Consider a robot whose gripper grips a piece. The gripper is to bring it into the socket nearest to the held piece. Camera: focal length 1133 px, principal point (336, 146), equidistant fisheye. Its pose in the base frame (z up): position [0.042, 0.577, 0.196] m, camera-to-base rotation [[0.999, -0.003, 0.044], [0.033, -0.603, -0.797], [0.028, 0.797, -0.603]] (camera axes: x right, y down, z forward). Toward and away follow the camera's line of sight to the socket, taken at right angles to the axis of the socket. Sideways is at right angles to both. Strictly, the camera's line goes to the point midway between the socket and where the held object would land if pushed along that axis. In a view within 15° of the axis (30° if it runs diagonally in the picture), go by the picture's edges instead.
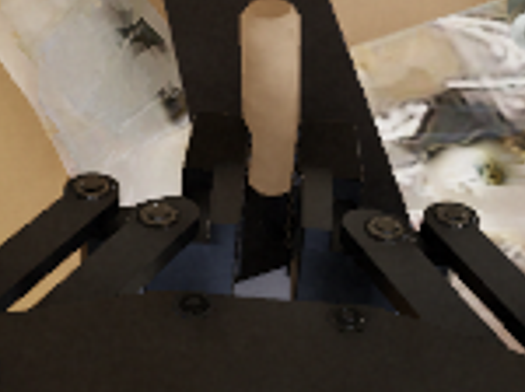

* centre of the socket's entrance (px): (288, 217)
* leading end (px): (272, 182)
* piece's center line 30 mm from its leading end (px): (269, 7)
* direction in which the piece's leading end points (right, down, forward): [-0.02, 0.80, 0.60]
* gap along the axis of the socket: 9.0 mm
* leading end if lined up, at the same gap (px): (272, 185)
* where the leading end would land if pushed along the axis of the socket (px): (288, 215)
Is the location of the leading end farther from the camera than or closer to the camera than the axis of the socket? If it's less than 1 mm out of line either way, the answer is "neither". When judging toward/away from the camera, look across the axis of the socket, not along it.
neither
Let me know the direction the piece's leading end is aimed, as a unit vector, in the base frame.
[0.01, -0.96, 0.28]
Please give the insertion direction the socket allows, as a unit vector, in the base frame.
[0.26, -0.97, 0.00]
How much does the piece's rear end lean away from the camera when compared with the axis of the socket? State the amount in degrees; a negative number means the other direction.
10
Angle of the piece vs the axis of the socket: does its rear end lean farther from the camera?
yes
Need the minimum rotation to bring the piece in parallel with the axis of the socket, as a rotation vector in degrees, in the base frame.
[16, 4, 14]
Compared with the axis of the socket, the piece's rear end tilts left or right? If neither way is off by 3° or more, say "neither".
right
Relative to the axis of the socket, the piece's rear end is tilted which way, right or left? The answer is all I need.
right
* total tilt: 22°
